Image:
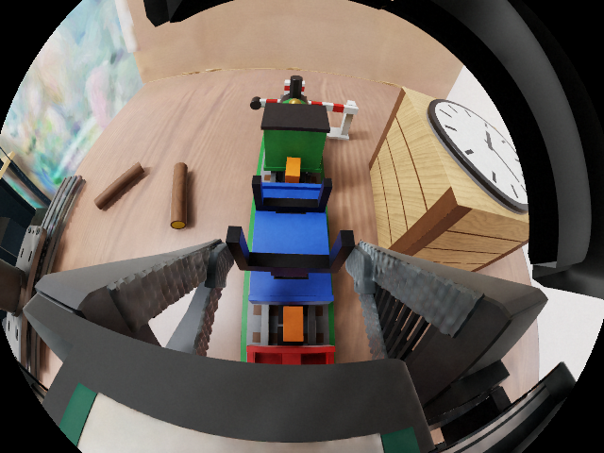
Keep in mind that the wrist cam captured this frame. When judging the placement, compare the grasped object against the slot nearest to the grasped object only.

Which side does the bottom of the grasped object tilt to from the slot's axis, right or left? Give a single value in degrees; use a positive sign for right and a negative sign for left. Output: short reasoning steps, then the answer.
Bottom at [288, 271]
30 mm back along its center line: [289, 249]
If it were straight, that would be at [290, 253]
The difference has a component of 0.5 px left
At about 2.17 px/mm, that's 0.5 / 2.17 = 0.2 mm
Its upper end leans asin(0.2 / 30) = 0° that way
Final answer: 0
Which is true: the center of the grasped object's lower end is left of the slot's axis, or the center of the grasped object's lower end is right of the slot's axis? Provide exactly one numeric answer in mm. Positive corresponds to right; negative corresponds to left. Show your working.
Bottom at [288, 271], slot at [291, 271]
Gap along the axis ≈ 22.2 mm
Pushed straight in, it lands at [287, 280]
Its miss has a component of 3.3 px left
Scale that way ≈ 1.46 px/mm
Offset = 3.3 / 1.46 = 2.3 mm
Final answer: -2.3
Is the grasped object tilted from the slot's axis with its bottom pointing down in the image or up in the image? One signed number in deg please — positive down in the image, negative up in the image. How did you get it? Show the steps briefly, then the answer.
Bottom at [288, 271]
30 mm back along its center line: [289, 249]
If it were straight, that would be at [290, 253]
The difference has a component of 3.8 px up in the image
At about 2.02 px/mm, that's 3.8 / 2.02 = 1.9 mm
Its upper end leans asin(1.9 / 30) = 4° that way, so its bottom points down in the image
Final answer: 4
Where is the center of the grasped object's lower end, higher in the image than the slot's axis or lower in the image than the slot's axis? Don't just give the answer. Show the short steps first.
Bottom at [288, 271], slot at [291, 271]
Gap along the axis ≈ 22.2 mm
Pushed straight in, it lands at [287, 280]
Its miss has a component of 9.3 px down in the image
Scale that way ≈ 1.4 px/mm
Offset = 9.3 / 1.4 = 6.6 mm
Final answer: Lower
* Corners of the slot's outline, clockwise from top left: [275, 264], [306, 264], [306, 277], [275, 277]
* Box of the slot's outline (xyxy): [275, 264, 306, 277]
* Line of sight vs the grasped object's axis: 20°
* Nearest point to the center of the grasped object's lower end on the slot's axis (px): [292, 260]
